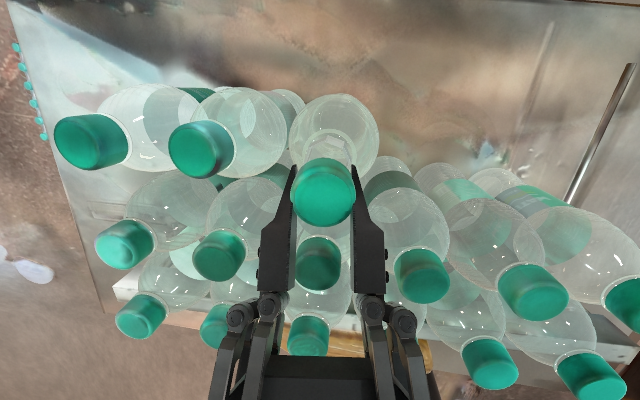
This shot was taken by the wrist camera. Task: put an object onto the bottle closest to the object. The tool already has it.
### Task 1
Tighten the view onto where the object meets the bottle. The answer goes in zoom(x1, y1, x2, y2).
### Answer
zoom(280, 120, 410, 250)
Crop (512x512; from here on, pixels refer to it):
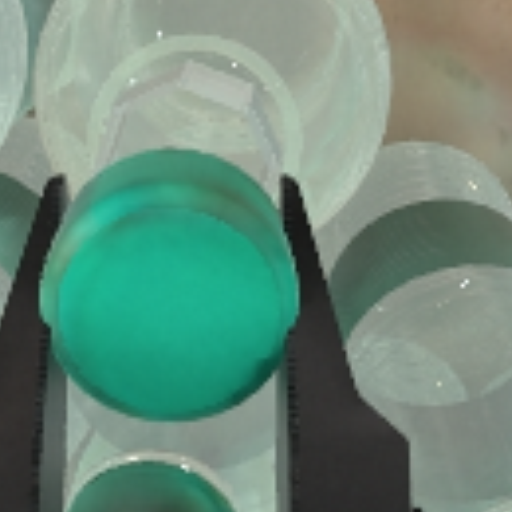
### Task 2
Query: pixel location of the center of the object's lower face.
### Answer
(172, 262)
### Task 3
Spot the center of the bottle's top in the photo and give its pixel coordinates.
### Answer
(184, 173)
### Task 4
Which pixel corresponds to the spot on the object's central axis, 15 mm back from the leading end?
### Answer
(168, 305)
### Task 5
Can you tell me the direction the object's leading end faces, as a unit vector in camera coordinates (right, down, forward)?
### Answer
[0.04, -0.39, 0.92]
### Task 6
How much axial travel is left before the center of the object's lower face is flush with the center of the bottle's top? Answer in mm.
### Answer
7.0 mm
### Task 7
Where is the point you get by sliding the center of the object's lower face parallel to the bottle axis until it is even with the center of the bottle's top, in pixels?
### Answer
(177, 245)
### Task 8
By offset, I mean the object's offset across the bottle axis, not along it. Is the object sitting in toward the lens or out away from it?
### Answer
out
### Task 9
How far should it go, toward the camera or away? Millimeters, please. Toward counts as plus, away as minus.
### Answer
+10.0 mm
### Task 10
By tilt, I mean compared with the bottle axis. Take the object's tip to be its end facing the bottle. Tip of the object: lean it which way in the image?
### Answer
Right
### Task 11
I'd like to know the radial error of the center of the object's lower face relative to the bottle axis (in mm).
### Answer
10.2 mm
